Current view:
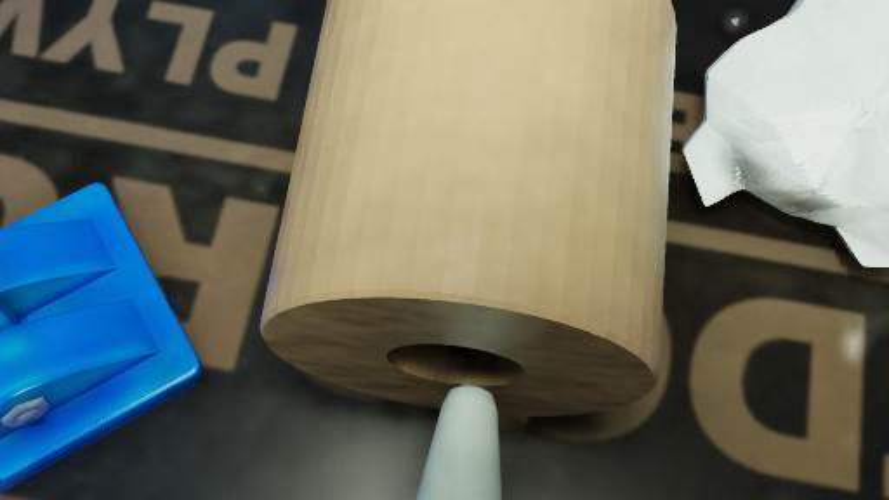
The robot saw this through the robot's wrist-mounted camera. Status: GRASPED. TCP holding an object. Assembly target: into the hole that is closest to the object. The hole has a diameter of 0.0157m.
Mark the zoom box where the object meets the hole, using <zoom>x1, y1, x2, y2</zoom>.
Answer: <zoom>340, 220, 620, 500</zoom>
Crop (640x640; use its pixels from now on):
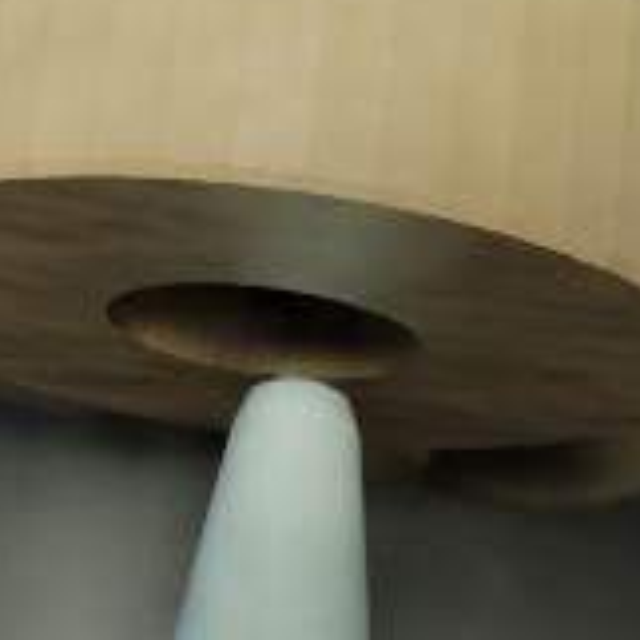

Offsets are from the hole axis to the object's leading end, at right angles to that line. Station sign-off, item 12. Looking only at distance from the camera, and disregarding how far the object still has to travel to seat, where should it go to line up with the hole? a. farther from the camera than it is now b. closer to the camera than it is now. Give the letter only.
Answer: b

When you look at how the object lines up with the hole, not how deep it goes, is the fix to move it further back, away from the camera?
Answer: No
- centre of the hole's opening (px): (265,333)
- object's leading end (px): (301,383)
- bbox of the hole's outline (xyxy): [106, 283, 424, 378]
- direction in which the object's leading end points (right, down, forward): [0.12, -0.92, 0.38]
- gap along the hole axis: 0.3 mm
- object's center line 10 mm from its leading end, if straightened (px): (277,576)
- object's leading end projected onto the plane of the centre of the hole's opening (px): (301,378)
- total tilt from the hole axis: 1°
